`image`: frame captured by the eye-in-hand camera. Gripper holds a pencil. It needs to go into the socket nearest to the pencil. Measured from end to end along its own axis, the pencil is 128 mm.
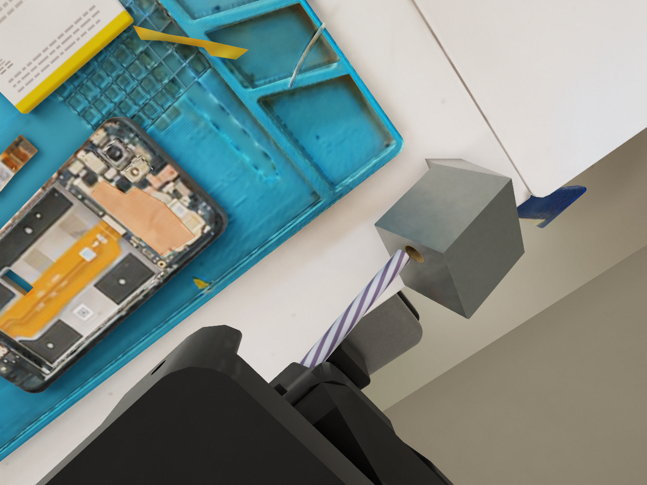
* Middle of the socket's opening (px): [414, 253]
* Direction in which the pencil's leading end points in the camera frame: [0.66, -0.68, 0.31]
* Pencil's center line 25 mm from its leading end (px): [369, 295]
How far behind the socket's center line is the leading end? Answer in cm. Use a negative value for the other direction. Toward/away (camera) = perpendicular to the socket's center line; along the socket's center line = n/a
0.34
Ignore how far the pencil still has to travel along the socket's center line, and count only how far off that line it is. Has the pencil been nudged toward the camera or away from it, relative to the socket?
Away from it
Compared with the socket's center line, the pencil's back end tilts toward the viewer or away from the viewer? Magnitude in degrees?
Toward, 3°
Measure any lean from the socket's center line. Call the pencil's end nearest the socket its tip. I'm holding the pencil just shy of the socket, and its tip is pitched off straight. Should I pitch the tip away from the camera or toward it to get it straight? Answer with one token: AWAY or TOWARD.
TOWARD
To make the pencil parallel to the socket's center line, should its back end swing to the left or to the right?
Left
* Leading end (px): [403, 255]
